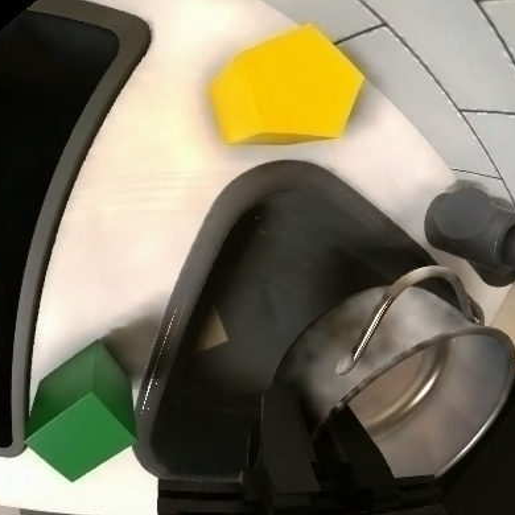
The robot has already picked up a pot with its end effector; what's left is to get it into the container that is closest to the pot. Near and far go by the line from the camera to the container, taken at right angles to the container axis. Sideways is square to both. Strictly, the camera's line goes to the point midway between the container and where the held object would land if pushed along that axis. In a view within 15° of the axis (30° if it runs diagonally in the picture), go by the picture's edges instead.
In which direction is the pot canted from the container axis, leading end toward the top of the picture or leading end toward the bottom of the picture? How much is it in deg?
up, 8°

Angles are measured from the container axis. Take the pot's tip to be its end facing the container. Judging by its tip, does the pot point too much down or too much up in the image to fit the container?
up

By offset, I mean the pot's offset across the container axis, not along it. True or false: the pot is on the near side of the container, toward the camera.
True

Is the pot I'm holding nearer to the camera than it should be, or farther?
It's nearer than it should be.

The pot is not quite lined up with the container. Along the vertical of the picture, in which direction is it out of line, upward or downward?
Upward

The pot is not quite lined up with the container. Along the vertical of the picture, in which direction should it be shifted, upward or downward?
Downward

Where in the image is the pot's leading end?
(364, 372)

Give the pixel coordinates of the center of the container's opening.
(357, 384)

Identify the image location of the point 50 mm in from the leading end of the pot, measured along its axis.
(415, 439)

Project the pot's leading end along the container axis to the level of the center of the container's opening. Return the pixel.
(350, 360)

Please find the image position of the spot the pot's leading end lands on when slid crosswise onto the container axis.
(369, 396)
